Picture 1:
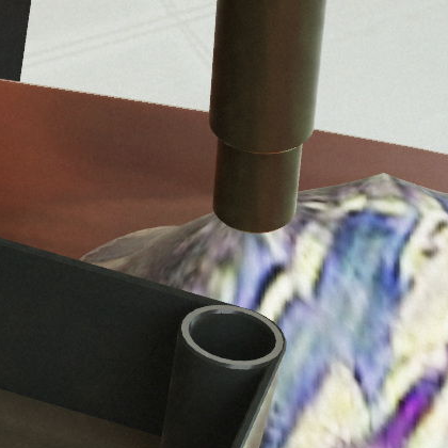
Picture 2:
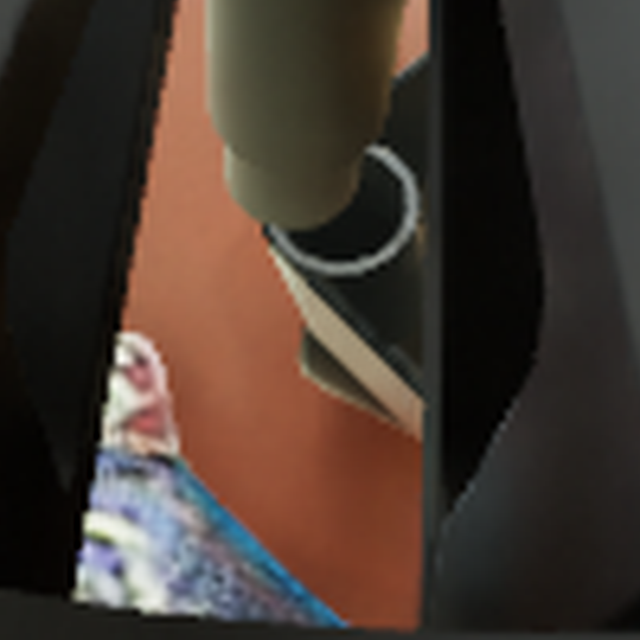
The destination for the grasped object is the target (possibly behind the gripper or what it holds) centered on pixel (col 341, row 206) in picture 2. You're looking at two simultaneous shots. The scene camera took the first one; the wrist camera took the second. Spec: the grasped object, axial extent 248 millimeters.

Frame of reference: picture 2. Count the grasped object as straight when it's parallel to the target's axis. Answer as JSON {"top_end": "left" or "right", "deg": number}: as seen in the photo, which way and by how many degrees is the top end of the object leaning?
{"top_end": "right", "deg": 8}
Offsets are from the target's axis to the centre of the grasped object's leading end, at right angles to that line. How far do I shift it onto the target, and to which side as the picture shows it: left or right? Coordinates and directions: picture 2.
4.2 mm to the right
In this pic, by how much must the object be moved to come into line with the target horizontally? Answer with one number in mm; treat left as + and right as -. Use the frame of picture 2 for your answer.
-4.2 mm
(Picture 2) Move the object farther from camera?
Yes
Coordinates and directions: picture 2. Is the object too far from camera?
No
